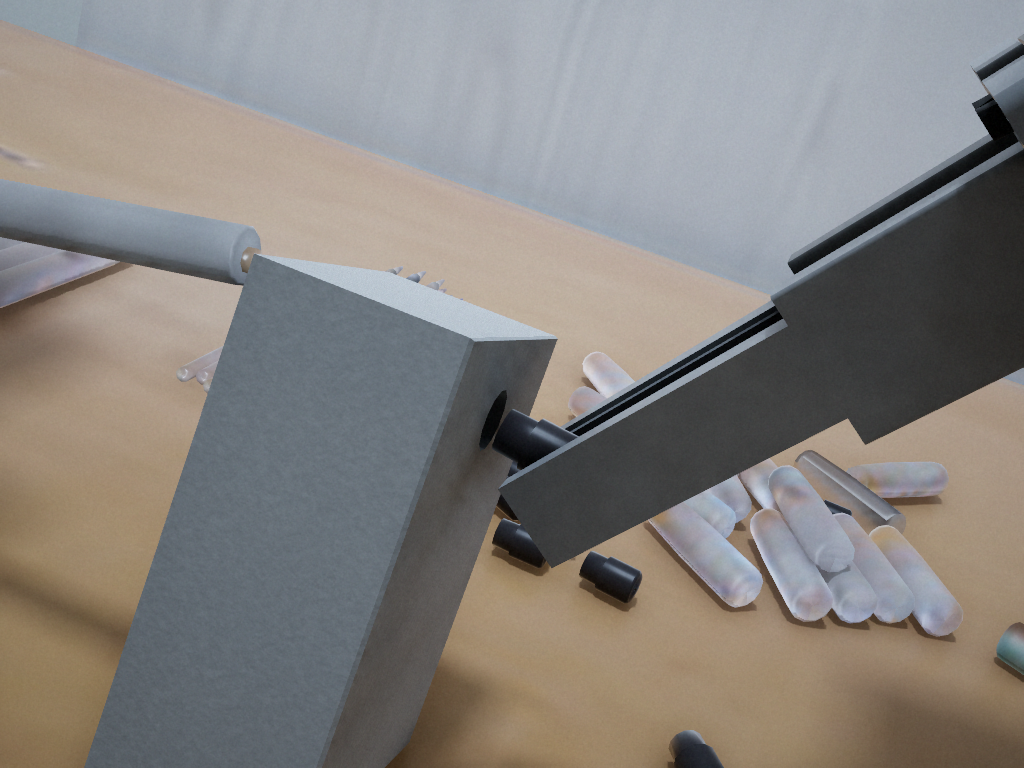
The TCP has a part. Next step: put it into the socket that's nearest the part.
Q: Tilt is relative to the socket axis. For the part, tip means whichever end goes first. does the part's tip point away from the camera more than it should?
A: no

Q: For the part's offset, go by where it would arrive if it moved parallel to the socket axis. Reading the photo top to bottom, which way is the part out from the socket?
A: Toward the bottom

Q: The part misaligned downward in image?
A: Yes

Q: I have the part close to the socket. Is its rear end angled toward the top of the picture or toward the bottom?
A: Bottom
